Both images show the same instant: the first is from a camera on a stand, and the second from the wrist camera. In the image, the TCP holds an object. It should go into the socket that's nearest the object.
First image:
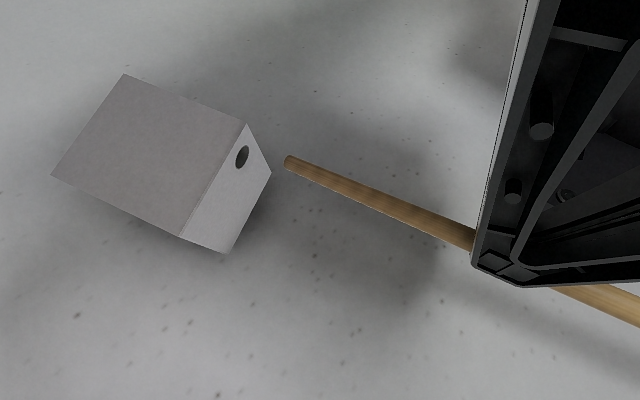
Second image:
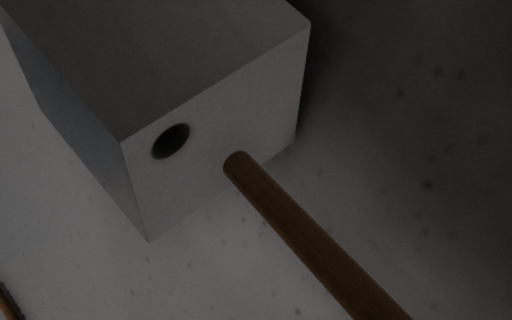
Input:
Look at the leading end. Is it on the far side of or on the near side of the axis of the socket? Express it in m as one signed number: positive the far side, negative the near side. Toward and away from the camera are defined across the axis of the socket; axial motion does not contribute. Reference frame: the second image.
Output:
-0.004

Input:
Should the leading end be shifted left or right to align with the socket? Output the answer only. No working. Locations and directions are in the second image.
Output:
Left

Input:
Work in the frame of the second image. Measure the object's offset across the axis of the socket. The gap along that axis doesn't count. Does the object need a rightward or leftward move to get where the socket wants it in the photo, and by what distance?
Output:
Leftward, 5 mm
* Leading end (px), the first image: (285, 160)
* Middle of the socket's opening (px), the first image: (242, 157)
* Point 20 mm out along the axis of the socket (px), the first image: (307, 184)
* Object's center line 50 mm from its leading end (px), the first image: (456, 233)
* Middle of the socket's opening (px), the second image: (171, 141)
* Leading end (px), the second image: (231, 158)
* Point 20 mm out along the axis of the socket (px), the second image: (258, 237)
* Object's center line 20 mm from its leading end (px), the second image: (333, 267)
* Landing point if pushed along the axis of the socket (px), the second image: (185, 110)
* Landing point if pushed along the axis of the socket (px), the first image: (253, 147)

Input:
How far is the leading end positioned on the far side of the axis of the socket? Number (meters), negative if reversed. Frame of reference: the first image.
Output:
0.004

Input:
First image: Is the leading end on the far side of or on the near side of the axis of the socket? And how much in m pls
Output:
Far side, 0.004 m
